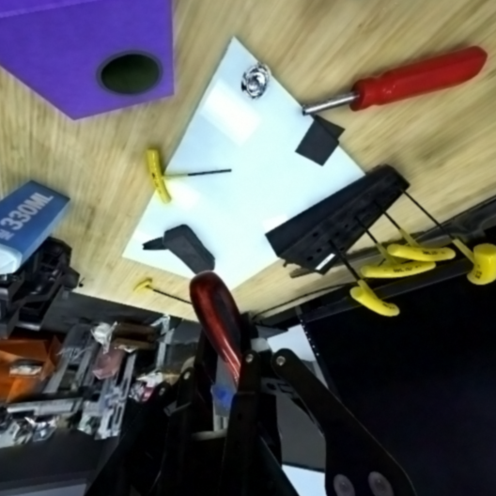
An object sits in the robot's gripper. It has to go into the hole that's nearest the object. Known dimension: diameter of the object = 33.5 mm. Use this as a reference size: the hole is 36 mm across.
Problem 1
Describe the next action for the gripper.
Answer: Swing the object's back end 5° to the left and 10° away from the viewer, pivoting on its leading end. Shift the object 0.0028 m to the right. Then push it straight in.
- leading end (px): (199, 273)
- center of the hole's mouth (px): (132, 76)
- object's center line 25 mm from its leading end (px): (212, 300)
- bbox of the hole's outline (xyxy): [101, 54, 159, 94]
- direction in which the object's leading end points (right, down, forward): [-0.42, -0.91, -0.08]
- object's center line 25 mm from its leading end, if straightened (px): (209, 299)
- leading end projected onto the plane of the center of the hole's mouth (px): (127, 77)
